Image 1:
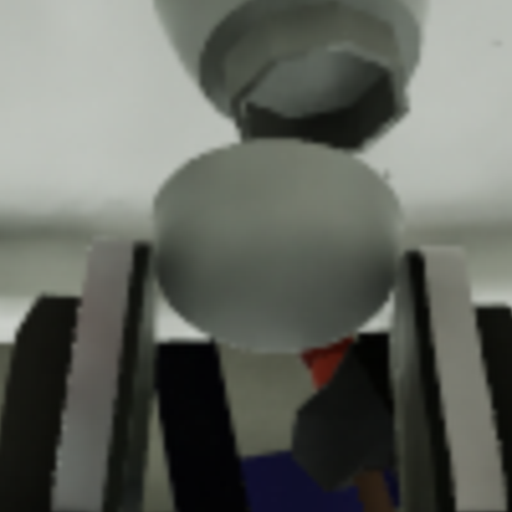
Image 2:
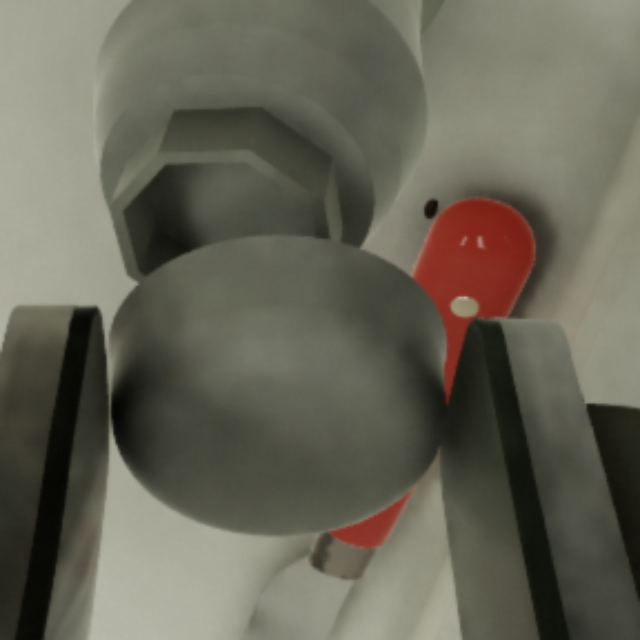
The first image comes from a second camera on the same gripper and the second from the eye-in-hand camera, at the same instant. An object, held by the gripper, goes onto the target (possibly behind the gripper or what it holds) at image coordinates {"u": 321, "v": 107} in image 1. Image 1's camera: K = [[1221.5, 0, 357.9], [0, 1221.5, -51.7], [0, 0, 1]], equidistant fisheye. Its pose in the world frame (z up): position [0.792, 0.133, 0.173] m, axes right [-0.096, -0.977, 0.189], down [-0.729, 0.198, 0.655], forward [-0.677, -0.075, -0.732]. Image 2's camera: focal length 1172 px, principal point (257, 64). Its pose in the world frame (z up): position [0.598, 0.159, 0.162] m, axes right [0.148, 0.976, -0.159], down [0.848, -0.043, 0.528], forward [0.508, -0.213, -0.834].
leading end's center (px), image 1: (277, 226)
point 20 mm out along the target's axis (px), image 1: (350, 234)
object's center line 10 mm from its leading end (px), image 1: (276, 293)
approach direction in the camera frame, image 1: [-0.19, -0.65, 0.73]
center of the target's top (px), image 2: (221, 240)
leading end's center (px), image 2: (277, 355)
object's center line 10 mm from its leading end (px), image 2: (279, 454)
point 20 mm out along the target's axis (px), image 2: (179, 390)
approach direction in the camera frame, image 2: [0.16, -0.53, 0.83]
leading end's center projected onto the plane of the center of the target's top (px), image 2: (301, 235)
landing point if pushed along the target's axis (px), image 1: (258, 123)
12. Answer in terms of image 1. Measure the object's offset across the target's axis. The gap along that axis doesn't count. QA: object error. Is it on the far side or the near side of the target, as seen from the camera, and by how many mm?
Far side, 0.6 mm
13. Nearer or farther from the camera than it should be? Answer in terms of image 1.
farther
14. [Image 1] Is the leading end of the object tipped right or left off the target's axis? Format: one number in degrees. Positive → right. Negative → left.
8
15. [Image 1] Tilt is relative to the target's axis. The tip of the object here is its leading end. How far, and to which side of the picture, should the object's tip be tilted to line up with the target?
8° to the left
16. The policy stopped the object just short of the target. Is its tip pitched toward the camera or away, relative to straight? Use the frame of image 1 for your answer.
Its tip is pitched away from the camera.
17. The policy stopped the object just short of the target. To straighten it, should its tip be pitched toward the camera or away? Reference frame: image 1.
Its tip should be pitched toward the camera.
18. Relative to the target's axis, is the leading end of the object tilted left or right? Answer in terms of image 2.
left
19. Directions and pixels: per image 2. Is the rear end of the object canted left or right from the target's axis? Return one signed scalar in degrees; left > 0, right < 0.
-10
